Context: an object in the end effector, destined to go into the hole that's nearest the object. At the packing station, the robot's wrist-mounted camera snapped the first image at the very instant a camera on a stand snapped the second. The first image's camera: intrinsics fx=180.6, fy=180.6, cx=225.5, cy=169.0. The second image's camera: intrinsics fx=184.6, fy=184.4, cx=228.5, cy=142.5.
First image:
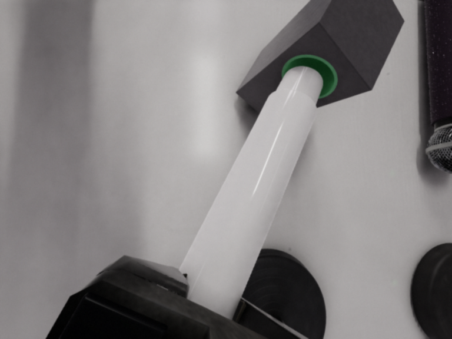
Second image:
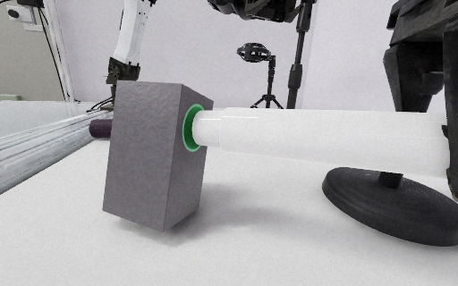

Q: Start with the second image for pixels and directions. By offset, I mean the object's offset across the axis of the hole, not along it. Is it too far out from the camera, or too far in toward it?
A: Too far in toward the camera, 2.5 mm.
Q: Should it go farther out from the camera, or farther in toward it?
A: Farther out from the camera, 2.5 mm.
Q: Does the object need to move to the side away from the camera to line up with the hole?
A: Yes
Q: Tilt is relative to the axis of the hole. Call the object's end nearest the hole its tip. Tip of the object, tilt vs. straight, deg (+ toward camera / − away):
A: 2°
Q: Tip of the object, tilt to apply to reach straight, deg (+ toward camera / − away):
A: -2°
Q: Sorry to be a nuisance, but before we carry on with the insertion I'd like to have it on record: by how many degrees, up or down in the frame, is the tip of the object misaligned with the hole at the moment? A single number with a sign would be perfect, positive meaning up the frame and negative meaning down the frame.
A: -3°
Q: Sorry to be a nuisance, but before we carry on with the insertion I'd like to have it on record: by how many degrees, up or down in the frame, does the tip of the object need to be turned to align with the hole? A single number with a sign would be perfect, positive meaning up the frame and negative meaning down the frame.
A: +3°
